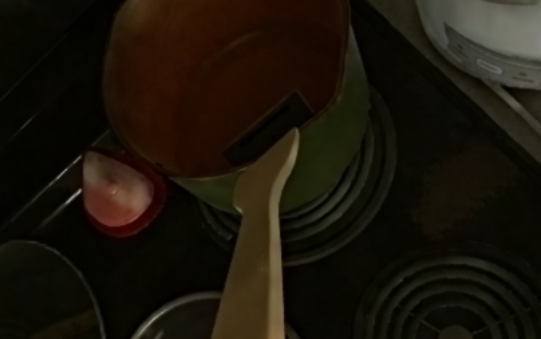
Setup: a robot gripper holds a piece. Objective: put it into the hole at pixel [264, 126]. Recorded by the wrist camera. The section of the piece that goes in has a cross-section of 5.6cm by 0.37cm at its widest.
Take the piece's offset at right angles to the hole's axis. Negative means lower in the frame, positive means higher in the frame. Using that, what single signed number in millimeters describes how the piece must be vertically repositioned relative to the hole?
+4 mm
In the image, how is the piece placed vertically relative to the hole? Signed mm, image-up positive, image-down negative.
-4 mm
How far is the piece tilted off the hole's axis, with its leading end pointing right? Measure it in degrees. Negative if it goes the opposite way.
-1.1
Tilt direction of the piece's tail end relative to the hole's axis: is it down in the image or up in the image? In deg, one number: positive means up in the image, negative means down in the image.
-1.2
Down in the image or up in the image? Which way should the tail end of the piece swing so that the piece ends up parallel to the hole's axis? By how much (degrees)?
1.2° up
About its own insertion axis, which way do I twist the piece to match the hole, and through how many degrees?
Clockwise, through 3.2 degrees.
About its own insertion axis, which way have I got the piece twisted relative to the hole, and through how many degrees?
Counterclockwise, through 3.2 degrees.
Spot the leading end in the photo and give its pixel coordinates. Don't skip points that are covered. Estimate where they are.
(267, 152)
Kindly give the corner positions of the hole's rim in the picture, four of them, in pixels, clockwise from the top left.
(238, 144), (287, 103), (291, 107), (241, 148)
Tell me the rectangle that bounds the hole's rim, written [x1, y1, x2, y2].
[238, 103, 291, 148]
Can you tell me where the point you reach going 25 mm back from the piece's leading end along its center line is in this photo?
(266, 161)
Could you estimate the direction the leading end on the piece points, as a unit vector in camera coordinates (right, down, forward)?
[0.05, -0.44, 0.90]
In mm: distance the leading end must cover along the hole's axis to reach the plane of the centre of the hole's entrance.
Unclear when looking along the axis: about 66 to 110 mm. A look from the side would settle it.
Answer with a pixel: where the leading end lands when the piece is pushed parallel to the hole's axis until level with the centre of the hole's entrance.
(272, 130)
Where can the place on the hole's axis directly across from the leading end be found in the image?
(257, 147)
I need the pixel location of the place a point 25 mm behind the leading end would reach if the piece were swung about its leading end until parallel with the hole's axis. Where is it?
(265, 160)
